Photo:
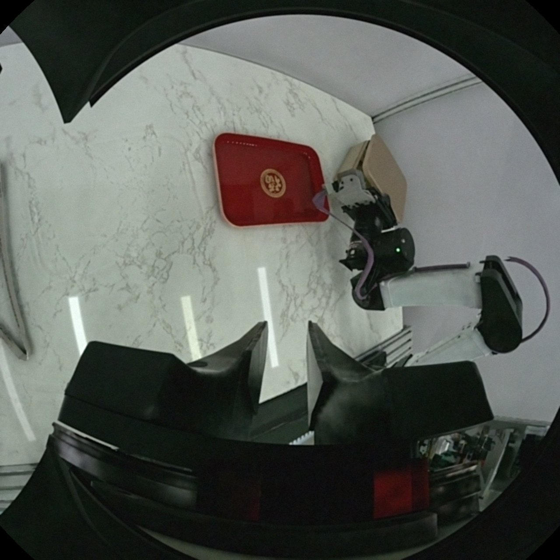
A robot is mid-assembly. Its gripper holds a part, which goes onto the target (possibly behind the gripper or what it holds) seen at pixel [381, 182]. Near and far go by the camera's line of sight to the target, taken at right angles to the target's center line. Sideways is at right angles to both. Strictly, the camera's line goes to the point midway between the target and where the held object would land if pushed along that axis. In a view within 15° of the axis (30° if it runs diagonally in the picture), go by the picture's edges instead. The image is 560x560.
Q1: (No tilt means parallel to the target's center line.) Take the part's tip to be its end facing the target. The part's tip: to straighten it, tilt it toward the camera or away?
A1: Away, by 4.2°.
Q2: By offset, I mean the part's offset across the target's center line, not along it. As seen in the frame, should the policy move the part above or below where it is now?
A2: Below
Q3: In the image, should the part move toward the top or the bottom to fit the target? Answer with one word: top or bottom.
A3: bottom
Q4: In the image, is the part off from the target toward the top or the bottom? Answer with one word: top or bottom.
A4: top
